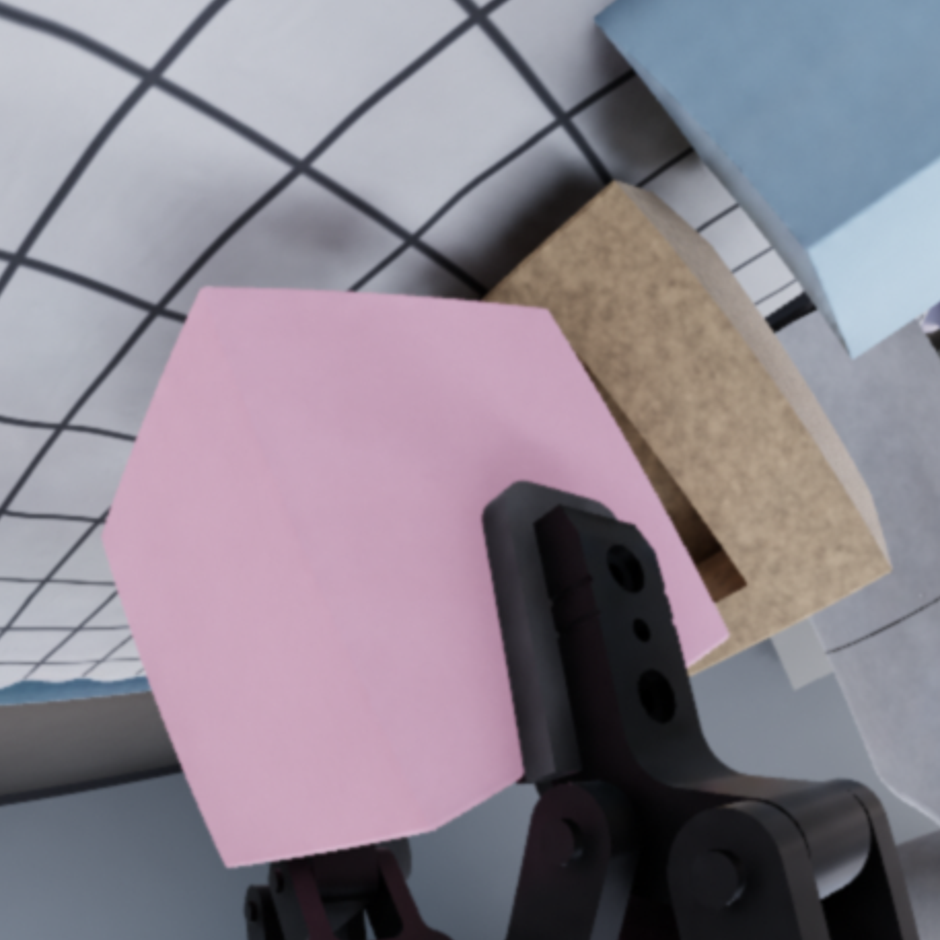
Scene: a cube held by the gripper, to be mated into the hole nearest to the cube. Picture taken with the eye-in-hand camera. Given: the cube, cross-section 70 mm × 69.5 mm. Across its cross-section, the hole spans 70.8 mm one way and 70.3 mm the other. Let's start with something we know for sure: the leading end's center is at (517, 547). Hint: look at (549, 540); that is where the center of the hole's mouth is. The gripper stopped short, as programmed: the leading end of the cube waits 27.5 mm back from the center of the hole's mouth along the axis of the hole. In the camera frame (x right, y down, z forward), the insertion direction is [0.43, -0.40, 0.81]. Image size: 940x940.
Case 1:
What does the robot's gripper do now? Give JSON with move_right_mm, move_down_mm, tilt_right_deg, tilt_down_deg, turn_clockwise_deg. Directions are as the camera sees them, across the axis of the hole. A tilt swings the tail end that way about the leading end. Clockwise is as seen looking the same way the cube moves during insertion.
{"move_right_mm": -1.1, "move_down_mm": 11.1, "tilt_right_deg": 20, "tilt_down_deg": 8, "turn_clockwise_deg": 1}
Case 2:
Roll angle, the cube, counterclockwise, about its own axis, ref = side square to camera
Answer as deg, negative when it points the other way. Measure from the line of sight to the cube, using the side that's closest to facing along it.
14.5
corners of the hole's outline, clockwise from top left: (375, 502), (566, 340), (748, 585), (532, 696)
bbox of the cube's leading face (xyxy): [369, 306, 732, 741]
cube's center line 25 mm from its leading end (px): (429, 572)
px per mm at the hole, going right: 3.9
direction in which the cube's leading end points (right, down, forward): [0.72, -0.17, 0.68]
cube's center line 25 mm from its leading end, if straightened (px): (468, 605)
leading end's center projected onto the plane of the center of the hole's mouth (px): (557, 500)
